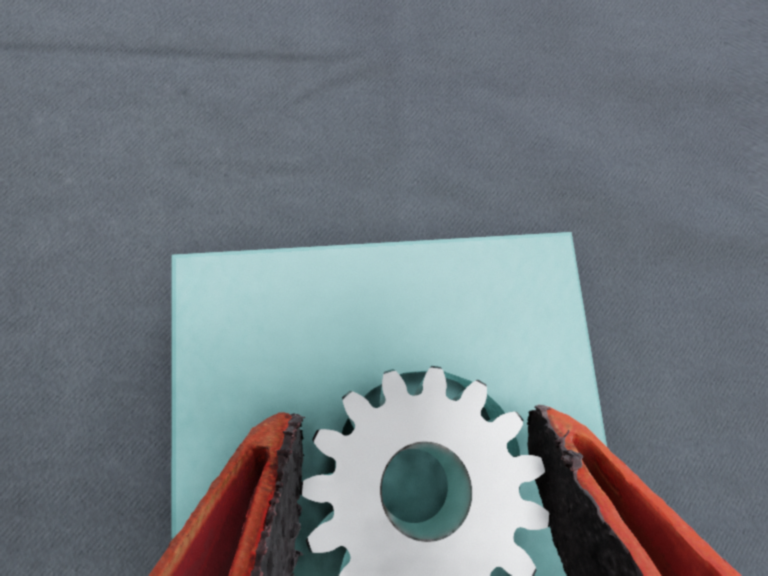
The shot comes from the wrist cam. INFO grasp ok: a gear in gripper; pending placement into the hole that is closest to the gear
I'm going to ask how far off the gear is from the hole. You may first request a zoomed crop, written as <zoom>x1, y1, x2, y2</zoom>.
<zoom>210, 146, 640, 576</zoom>
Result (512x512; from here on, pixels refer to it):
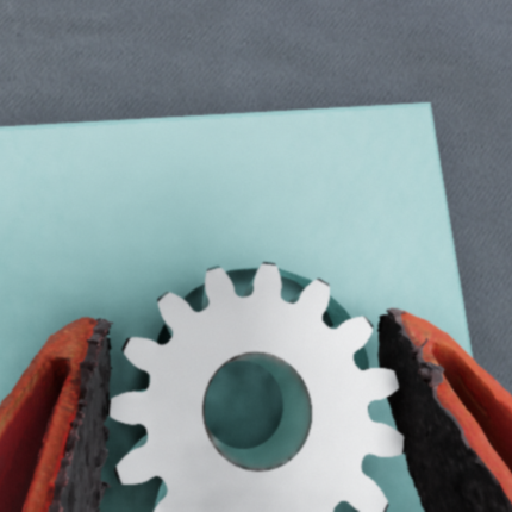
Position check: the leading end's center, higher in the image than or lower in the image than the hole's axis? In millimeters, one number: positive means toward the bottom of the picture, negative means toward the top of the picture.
3
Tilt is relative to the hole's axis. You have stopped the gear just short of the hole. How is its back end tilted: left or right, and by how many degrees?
Left, 3.3°
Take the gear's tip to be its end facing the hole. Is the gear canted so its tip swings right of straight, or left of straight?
Right
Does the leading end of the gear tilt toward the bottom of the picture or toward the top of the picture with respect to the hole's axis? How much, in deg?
down, 9.2°
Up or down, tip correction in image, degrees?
Up 9.2°
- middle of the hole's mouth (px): (261, 380)
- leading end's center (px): (242, 403)
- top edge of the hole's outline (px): (259, 266)
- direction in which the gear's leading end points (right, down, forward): [-0.03, 0.35, 0.94]
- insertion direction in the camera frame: [-0.08, 0.20, 0.98]
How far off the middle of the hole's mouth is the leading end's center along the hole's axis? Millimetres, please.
Can't tell exactly when looking along the axis: roughly 0 to 8 mm. A look from the side would help.
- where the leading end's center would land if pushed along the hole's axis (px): (239, 399)
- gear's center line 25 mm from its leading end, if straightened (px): (267, 440)
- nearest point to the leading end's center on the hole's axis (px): (265, 383)
